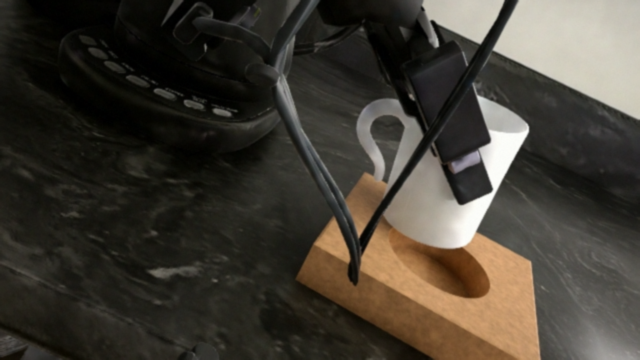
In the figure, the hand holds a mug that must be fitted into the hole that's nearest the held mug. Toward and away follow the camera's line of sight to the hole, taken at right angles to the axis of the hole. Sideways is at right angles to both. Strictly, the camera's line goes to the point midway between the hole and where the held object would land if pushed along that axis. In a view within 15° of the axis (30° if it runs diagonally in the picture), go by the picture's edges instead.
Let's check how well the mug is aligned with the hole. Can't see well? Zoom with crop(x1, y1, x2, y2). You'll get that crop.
crop(300, 140, 520, 360)
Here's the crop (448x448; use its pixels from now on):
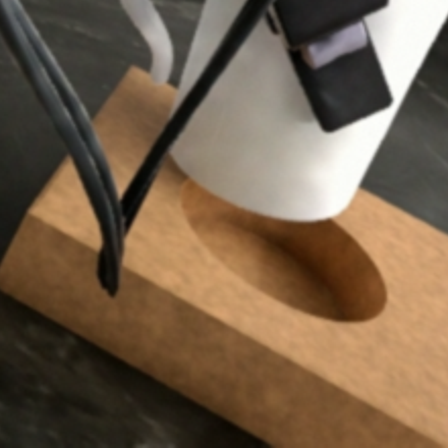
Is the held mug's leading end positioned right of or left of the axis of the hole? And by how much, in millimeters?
left, 19.7 mm
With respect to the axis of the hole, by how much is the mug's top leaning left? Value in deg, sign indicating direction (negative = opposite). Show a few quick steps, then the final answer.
Leading end at (255, 166)
30 mm back along its center line: (286, 89)
If it were straight, that would be at (299, 93)
The difference has a component of 12.5 px left
At about 3.16 px/mm, that's 12.5 / 3.16 = 4.0 mm
Its top leans asin(4.0 / 30) = 8° that way, so its leading end points right
=> 8
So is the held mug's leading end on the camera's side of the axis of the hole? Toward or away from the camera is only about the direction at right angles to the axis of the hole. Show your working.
Leading end at (255, 166), hole at (283, 241)
Gap along the axis ≈ 4.5 mm
Pushed straight in, it lands at (249, 177)
Its miss has a component of 36.5 px away from the camera
Scale that way ≈ 1.31 px/mm
Offset = 36.5 / 1.31 = 27.9 mm
=> no
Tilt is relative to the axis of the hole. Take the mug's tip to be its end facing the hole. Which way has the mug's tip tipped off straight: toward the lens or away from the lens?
Away from the lens, by 4°.
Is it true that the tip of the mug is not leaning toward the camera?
Yes
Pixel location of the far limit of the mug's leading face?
(277, 132)
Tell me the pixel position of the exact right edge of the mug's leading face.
(345, 207)
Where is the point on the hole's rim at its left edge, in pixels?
(185, 180)
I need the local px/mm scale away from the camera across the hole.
1.4
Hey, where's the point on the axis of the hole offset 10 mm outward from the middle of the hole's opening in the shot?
(299, 216)
